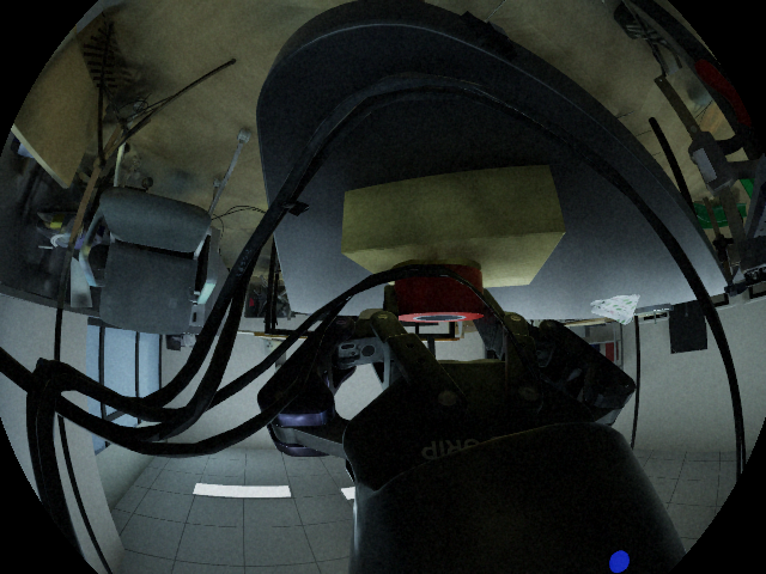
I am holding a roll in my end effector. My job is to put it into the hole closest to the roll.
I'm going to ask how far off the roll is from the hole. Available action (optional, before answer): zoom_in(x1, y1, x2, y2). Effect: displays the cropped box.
zoom_in(340, 190, 530, 380)
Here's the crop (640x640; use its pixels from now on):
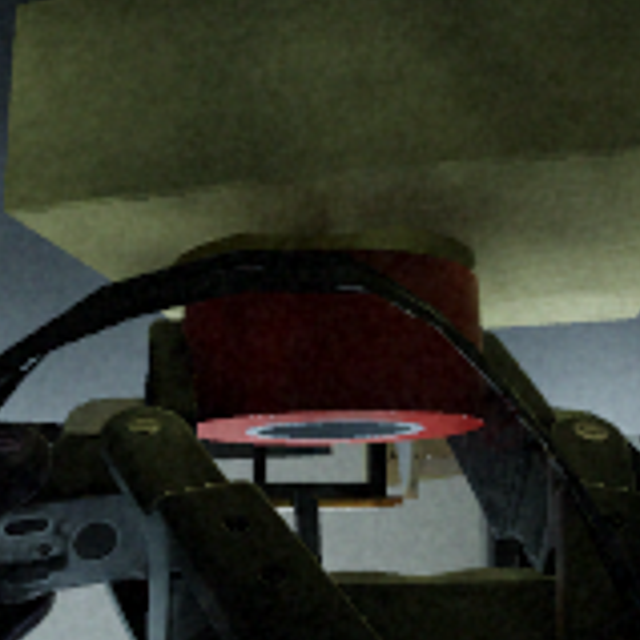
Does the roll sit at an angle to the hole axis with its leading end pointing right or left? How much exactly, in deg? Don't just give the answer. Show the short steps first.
Leading end at [330, 290]
20 mm back along its center line: [333, 405]
If it were straight, that would be at [334, 405]
The difference has a component of 0.7 px left
At about 5.87 px/mm, that's 0.7 / 5.87 = 0.1 mm
Its back end leans asin(0.1 / 20) = 0° that way
So: 0°
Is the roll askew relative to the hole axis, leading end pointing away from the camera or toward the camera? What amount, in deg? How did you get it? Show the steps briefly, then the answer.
If it were straight, the roll would be seen about 76° from end-on
It's seen about 76° from end-on
Its back end leans 76 - 76 = 0°
So: 0°
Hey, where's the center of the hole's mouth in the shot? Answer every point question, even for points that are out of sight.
[323, 271]
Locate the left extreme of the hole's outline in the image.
[171, 277]
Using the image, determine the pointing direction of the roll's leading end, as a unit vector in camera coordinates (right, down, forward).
[0.01, -0.98, 0.21]
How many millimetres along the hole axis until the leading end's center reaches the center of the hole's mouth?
2.7 mm
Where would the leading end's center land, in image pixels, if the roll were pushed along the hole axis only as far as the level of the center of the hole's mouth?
[330, 275]
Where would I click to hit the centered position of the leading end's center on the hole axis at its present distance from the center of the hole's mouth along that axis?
[323, 286]
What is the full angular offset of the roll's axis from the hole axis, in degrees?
1°
